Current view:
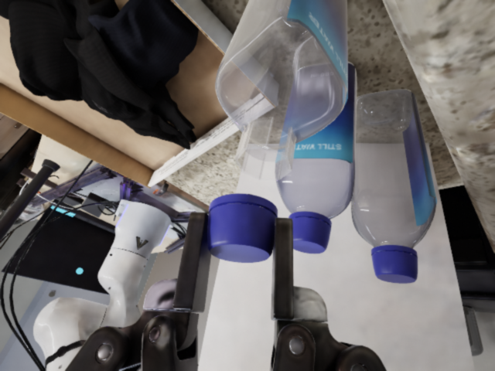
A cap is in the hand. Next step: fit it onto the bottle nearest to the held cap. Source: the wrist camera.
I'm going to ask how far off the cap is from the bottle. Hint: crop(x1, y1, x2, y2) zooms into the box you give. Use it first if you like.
crop(180, 120, 350, 290)
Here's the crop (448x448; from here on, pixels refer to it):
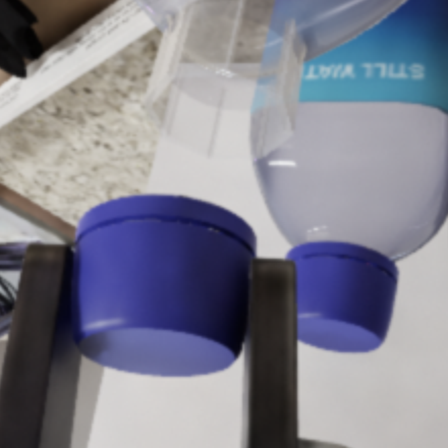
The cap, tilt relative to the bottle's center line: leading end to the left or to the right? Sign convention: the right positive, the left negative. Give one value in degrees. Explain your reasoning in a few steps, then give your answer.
Leading end at x=166, y=234
20 mm back along its center line: x=157, y=345
If it were straight, that would be at x=140, y=343
The difference has a component of 16.6 px to the right
At about 6.2 px/mm, that's 16.6 / 6.2 = 2.7 mm
Its tail end leans asin(2.7 / 20) = 8° that way, so its leading end points to the left
So: -8
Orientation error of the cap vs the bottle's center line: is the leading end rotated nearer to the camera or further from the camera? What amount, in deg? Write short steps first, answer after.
If it were straight, the cap would be seen about 64° from end-on
It's seen about 63° from end-on
Its tail end leans 64 - 63 = 1° nearer to the camera, so its leading end points further from the camera
So: further, 1 degree
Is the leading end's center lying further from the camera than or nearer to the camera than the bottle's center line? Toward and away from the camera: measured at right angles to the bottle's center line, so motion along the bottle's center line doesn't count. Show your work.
Leading end at x=166, y=234, bottle at x=218, y=119
Gap along the axis ≈ 16.7 mm
Pushed straight on, it lands at x=185, y=157
Its miss has a component of 44.9 px further from the camera
Scale that way ≈ 3.13 px/mm
Offset = 44.9 / 3.13 = 14.3 mm
So: further
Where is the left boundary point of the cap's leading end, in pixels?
x=77, y=225
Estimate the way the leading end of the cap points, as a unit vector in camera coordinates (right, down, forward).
[0.07, -0.84, 0.53]
